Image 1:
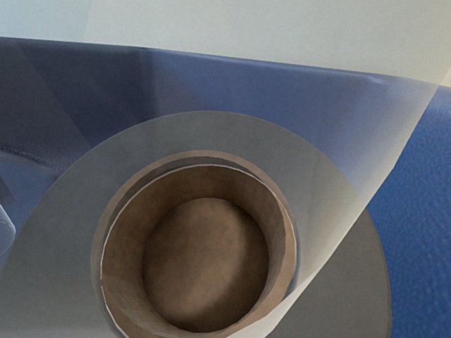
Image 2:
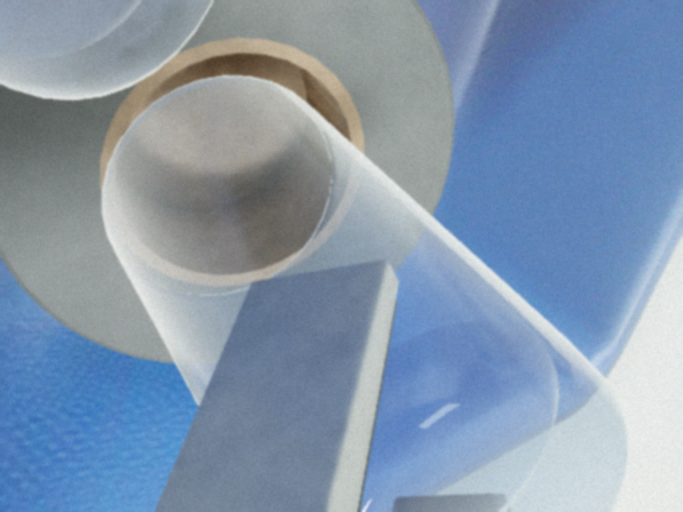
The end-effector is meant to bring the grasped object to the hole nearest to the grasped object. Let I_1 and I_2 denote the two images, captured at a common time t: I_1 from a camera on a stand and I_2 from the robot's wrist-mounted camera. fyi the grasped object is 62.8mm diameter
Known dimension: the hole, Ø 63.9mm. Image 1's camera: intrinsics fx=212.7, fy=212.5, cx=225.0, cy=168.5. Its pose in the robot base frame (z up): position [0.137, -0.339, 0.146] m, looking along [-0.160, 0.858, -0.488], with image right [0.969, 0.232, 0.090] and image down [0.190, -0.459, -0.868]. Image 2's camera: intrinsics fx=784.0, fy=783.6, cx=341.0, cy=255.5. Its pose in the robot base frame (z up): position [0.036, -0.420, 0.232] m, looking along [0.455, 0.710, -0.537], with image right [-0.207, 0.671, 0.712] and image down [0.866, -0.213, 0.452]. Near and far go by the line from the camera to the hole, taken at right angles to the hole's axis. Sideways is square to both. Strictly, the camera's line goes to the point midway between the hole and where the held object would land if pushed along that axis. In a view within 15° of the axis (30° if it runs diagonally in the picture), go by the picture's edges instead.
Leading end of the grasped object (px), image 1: (199, 236)
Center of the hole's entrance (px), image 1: (195, 225)
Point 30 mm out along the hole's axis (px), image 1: (178, 180)
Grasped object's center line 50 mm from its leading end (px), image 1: (148, 98)
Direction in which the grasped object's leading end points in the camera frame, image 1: [0.05, 0.64, 0.76]
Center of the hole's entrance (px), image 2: (239, 172)
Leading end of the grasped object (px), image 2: (224, 192)
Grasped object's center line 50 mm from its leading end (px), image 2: (297, 284)
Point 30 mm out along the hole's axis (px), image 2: (271, 225)
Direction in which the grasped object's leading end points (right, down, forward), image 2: [-0.42, -0.45, 0.79]
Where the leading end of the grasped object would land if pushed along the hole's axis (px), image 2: (220, 184)
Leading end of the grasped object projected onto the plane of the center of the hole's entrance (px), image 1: (201, 241)

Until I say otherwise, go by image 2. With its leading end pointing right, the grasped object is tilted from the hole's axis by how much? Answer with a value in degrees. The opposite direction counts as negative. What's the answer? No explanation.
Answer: -5

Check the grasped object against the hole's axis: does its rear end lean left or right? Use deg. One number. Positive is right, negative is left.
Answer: 5

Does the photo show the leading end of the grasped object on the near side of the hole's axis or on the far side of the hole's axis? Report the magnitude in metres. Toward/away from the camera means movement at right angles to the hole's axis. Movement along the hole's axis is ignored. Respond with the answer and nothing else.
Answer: 0.000 m

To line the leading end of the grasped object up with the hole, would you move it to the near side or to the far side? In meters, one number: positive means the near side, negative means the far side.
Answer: 0.000

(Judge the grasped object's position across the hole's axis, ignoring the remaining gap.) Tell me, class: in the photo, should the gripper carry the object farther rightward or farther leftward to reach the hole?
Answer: It should carry it farther rightward.

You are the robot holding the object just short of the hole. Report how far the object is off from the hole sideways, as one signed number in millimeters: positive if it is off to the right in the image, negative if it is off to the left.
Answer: -6 mm
